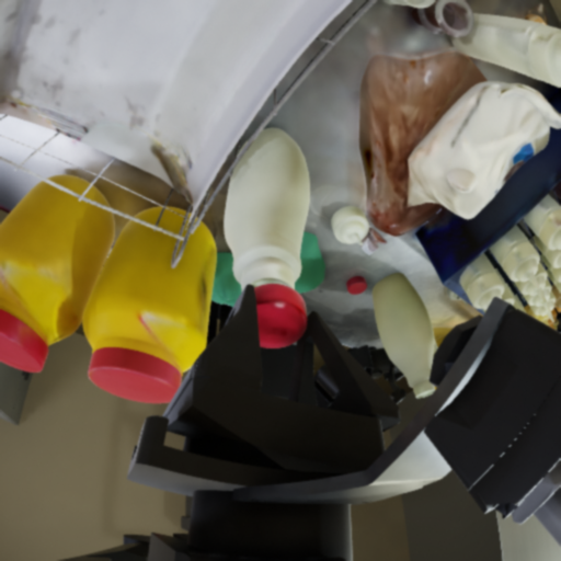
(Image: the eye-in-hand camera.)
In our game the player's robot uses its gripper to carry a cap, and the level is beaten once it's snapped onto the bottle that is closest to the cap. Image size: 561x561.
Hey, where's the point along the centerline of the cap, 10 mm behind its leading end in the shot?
(272, 322)

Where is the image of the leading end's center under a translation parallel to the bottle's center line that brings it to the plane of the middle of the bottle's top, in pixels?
(271, 291)

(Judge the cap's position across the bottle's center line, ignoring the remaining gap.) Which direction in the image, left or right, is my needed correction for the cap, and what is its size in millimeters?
Left, 2 mm

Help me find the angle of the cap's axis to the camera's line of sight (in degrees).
41

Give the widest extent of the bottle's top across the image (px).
53

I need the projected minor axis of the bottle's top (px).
33

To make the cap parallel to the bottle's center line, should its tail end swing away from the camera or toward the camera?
Away

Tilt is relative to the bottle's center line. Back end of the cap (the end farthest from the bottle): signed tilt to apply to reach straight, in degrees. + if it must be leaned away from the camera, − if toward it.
12°

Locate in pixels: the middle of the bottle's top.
(268, 296)

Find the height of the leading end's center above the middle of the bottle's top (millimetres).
14

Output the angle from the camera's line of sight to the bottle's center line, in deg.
51

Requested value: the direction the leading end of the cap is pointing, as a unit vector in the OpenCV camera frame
[-0.03, -0.58, 0.81]

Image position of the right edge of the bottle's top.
(295, 295)

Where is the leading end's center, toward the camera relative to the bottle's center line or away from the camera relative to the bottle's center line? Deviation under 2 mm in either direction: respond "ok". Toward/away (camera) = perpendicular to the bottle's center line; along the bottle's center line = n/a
Toward

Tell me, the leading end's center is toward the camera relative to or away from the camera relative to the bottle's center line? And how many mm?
4 mm toward

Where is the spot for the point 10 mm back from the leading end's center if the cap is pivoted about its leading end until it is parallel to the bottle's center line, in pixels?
(273, 324)

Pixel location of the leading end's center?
(272, 310)
